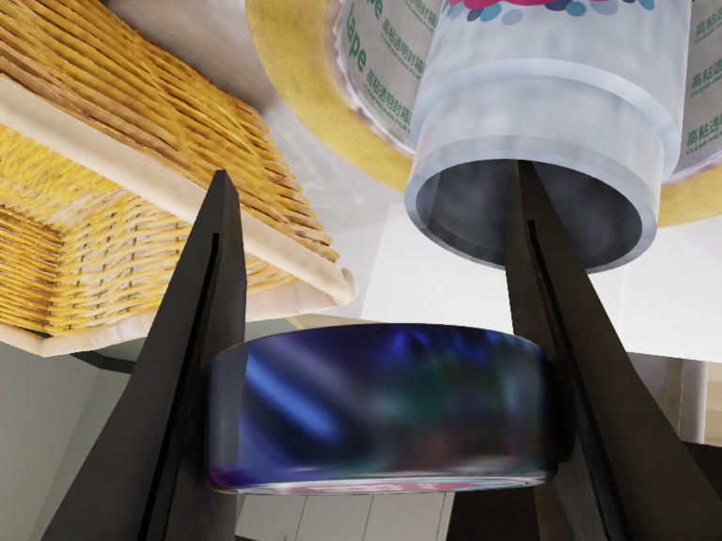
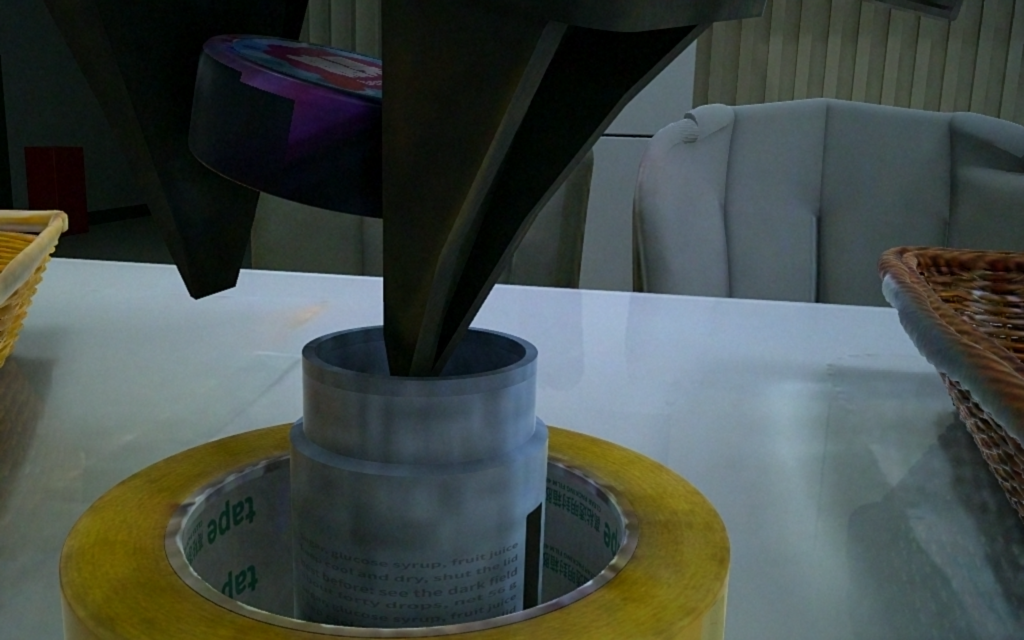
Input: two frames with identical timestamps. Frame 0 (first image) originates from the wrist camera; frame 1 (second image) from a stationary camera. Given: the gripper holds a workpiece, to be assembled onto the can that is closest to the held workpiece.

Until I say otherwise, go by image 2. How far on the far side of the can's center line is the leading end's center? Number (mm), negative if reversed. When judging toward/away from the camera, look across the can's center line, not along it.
10.2
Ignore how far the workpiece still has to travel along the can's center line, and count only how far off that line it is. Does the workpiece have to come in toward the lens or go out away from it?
in
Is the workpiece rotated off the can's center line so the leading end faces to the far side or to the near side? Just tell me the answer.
far side
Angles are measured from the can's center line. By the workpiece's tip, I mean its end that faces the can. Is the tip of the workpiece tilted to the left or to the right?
The tip is tilted to the left.
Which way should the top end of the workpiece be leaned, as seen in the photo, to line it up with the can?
Left
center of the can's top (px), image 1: (523, 222)
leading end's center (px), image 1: (376, 367)
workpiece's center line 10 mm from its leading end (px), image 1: (379, 435)
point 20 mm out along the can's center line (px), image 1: (502, 336)
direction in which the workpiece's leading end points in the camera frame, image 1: [-0.03, -0.93, 0.36]
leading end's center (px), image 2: (338, 170)
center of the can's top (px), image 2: (421, 348)
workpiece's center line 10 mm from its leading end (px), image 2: (348, 113)
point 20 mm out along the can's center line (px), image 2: (422, 231)
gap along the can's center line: 29.2 mm
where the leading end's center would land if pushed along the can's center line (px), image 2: (339, 335)
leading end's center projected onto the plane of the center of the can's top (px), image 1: (418, 202)
